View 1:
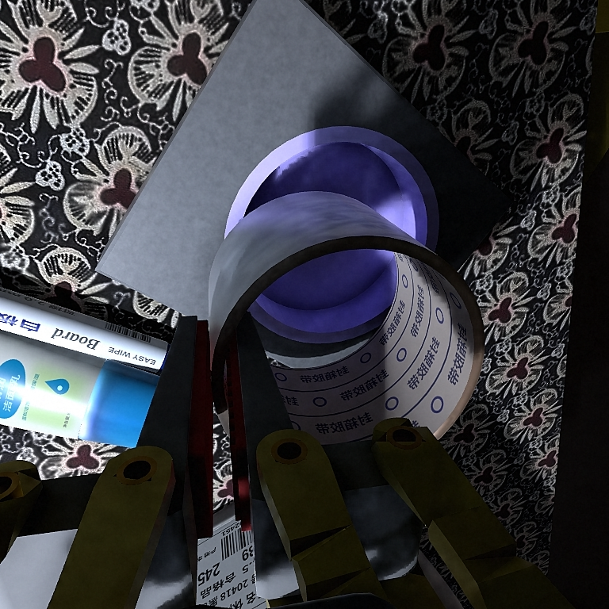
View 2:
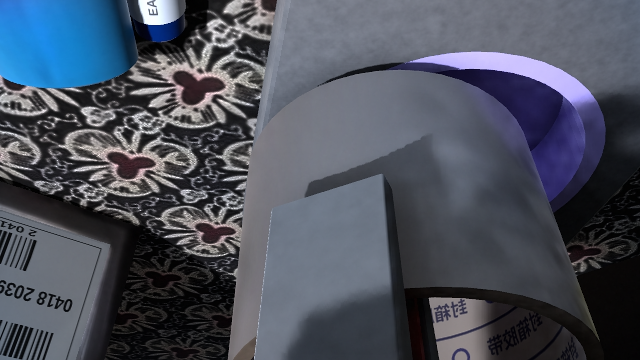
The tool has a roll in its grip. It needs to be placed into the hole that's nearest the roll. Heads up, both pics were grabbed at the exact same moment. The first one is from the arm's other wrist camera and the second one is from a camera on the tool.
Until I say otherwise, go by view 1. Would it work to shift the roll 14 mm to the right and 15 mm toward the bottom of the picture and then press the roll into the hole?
Not yet. That move goes the wrong way. Swing the roll's tail end 4 degrees to the right, pivoting on its leading end. Move the roll 14 mm to the right and 15 mm toward the top of the picture. Then guide it straight in.
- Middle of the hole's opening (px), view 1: (337, 245)
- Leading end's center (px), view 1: (310, 290)
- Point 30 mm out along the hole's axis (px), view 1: (364, 272)
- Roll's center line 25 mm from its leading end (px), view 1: (324, 318)
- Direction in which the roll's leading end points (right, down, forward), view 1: [-0.19, -0.41, 0.89]
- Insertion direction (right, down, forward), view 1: [-0.25, -0.42, 0.87]
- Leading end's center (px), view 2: (387, 180)
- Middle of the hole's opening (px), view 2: (446, 170)
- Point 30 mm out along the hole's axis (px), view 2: (462, 255)
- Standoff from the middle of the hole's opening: 8 mm
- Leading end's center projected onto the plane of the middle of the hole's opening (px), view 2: (384, 158)
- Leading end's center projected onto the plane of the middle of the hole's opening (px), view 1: (304, 282)
